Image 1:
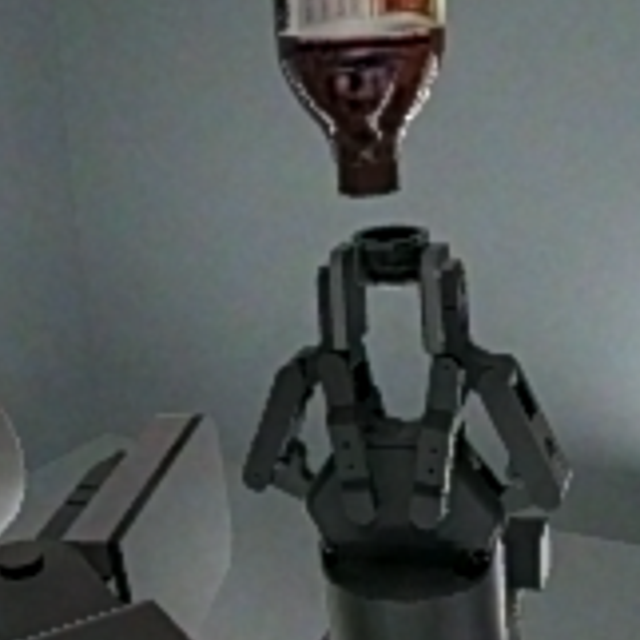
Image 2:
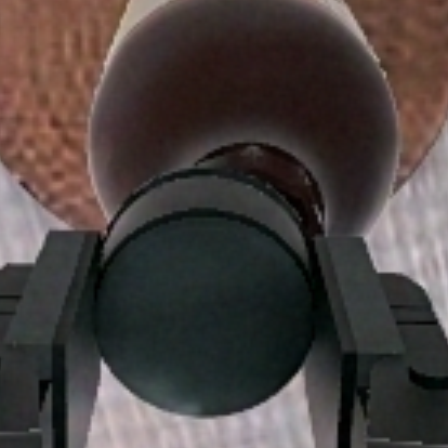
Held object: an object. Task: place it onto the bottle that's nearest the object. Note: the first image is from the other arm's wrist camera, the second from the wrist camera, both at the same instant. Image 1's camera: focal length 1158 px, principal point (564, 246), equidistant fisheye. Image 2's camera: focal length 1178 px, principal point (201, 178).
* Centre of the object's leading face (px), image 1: (390, 233)
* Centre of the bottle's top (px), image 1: (368, 191)
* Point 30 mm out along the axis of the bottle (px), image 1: (374, 268)
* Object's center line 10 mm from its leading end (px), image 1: (392, 259)
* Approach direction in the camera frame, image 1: [-0.03, -0.97, -0.25]
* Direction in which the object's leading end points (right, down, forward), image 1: [-0.03, -0.97, -0.24]
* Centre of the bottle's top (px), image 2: (249, 241)
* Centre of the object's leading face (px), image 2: (205, 267)
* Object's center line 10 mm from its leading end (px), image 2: (204, 296)
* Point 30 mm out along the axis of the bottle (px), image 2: (255, 322)
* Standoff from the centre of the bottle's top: 16.7 mm
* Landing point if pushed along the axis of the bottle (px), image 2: (206, 226)
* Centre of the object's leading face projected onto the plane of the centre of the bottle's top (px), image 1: (387, 190)
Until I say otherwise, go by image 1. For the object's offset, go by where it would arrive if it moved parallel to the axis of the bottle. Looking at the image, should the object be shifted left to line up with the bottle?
Yes
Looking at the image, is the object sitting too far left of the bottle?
No
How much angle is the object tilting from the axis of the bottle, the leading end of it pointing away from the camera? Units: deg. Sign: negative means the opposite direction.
1
